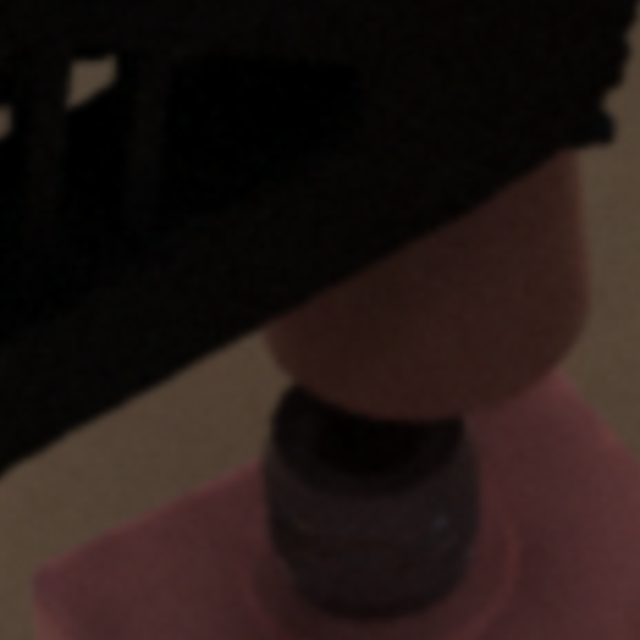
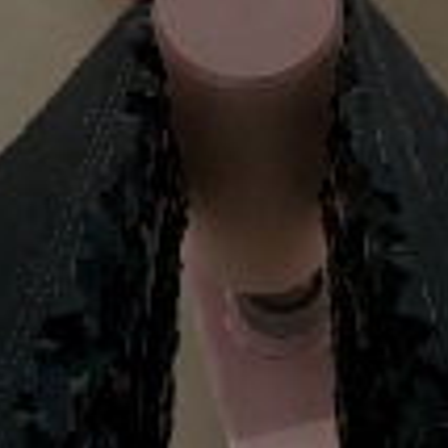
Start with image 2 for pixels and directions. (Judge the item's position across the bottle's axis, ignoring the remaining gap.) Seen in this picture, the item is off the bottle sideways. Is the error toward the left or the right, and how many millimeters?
Toward the left, 2.4 mm
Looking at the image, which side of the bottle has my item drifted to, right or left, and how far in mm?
Left, 2.4 mm
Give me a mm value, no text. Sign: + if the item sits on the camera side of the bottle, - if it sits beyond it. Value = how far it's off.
-4.2
